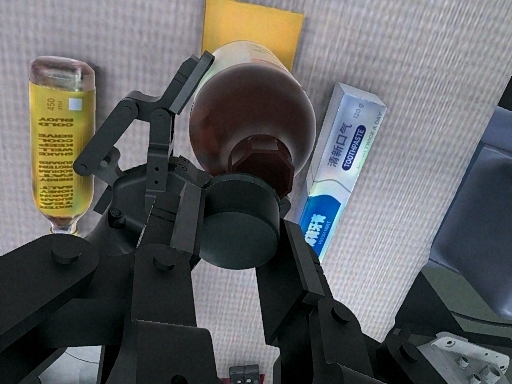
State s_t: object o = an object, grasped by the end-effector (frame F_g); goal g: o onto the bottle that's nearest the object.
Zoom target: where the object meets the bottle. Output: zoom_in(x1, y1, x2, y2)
zoom_in(170, 80, 340, 250)
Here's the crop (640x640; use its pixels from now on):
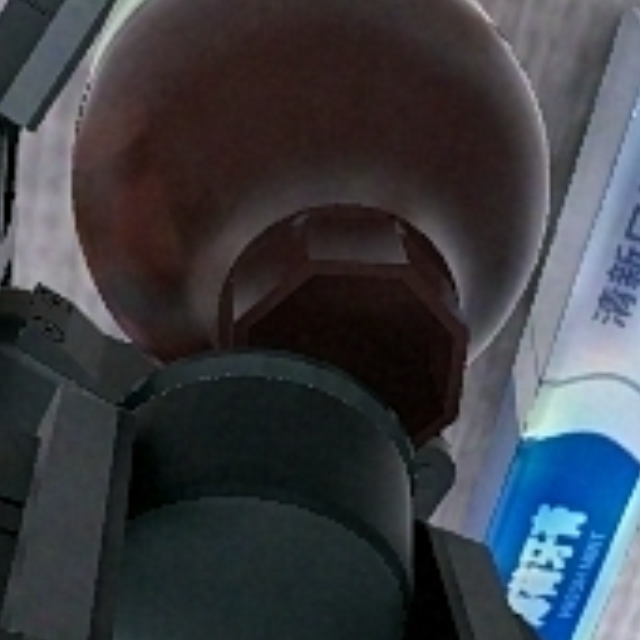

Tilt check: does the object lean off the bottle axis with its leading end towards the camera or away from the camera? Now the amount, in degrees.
towards, 12°

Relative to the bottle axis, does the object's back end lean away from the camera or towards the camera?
away

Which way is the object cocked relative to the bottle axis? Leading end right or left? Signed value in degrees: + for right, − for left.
8

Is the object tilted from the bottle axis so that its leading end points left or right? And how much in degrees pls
right, 8°

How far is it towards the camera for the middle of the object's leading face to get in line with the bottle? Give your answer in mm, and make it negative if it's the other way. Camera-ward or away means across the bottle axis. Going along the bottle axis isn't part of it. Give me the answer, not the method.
6.7

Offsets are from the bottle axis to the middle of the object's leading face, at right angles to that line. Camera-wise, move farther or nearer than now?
Nearer

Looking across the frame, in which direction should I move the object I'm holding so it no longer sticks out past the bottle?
To the right.
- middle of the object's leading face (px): [257, 473]
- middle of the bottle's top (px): [349, 371]
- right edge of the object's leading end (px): [415, 466]
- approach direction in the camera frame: [-0.08, -0.47, 0.88]
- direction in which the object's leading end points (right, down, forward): [0.04, -0.65, 0.75]
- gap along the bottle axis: 5.1 mm
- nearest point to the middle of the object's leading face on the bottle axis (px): [354, 395]
